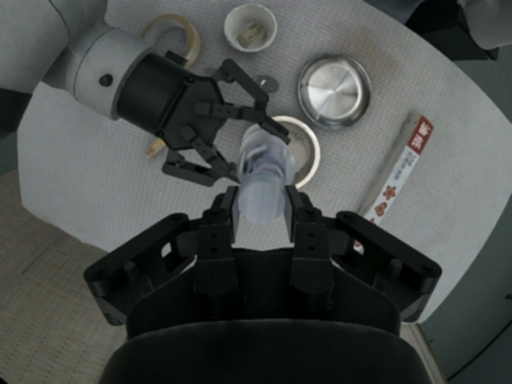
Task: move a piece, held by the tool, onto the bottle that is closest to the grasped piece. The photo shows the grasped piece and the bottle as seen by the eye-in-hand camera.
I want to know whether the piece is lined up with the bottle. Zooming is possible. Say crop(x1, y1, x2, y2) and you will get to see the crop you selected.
crop(190, 160, 290, 260)
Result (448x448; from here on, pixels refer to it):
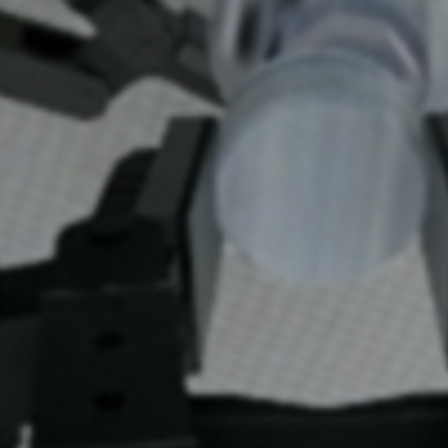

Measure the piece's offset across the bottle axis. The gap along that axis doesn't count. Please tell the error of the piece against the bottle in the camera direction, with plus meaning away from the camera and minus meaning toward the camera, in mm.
-4 mm

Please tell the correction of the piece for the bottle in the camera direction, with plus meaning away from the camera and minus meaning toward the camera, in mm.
+4 mm

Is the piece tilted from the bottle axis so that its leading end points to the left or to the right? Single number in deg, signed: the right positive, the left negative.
1.0

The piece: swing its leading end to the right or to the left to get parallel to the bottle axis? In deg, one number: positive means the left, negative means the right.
1.0

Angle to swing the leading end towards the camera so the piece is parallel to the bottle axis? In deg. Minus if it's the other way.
-3.4

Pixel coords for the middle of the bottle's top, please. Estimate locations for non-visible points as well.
x=350, y=102

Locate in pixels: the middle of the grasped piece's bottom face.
x=320, y=144

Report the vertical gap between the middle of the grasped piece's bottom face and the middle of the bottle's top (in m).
0.026 m

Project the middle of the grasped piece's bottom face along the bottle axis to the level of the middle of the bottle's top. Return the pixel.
x=316, y=86
